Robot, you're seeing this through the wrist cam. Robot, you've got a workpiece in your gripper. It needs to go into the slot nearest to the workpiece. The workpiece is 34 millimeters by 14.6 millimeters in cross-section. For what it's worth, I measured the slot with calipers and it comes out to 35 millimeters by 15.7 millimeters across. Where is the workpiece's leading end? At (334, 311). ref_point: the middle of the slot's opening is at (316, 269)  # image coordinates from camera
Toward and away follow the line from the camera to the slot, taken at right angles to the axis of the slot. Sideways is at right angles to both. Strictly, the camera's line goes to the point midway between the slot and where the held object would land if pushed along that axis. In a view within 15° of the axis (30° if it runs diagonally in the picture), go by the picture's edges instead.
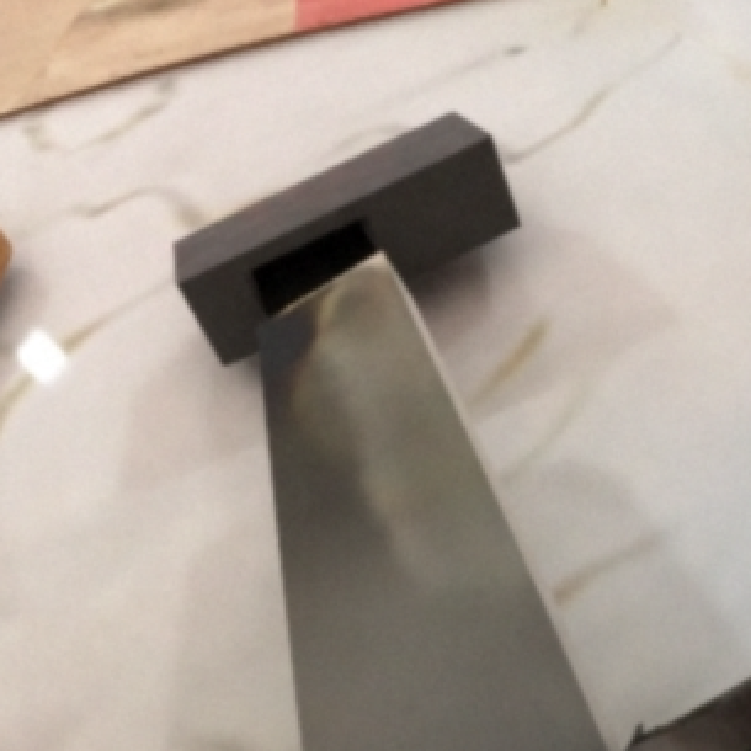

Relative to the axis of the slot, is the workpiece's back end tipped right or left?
left
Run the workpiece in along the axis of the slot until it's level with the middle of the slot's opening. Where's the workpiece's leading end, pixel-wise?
(314, 270)
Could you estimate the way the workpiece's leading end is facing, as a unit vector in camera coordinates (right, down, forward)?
[-0.10, -0.38, 0.92]
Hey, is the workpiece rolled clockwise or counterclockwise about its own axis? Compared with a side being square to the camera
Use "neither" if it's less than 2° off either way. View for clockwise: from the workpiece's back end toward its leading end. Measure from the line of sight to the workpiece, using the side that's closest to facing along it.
counterclockwise
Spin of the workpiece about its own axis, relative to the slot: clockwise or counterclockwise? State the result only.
counterclockwise
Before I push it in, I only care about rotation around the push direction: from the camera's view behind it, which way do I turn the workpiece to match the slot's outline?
Clockwise
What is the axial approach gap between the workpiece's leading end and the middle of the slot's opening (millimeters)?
24 mm
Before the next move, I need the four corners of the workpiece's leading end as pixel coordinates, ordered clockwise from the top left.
(255, 325), (381, 249), (411, 297), (289, 369)
